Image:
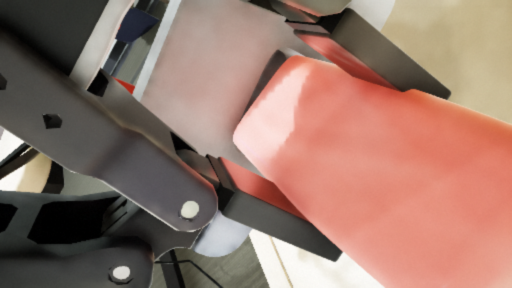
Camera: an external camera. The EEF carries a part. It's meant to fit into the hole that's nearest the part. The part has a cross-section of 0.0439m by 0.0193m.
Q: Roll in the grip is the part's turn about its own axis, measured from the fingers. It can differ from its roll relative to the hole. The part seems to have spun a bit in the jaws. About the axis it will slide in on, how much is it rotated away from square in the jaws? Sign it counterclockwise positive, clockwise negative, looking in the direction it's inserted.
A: -6°

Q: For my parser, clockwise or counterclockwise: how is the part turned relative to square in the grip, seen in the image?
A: clockwise

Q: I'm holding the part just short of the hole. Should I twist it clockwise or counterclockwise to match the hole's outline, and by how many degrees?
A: Counterclockwise, 12 degrees.

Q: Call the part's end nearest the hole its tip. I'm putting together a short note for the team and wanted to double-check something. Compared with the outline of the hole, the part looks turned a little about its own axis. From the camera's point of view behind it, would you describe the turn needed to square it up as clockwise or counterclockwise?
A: Counterclockwise

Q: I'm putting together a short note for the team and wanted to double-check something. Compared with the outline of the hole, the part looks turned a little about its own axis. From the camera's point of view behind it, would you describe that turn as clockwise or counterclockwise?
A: Clockwise
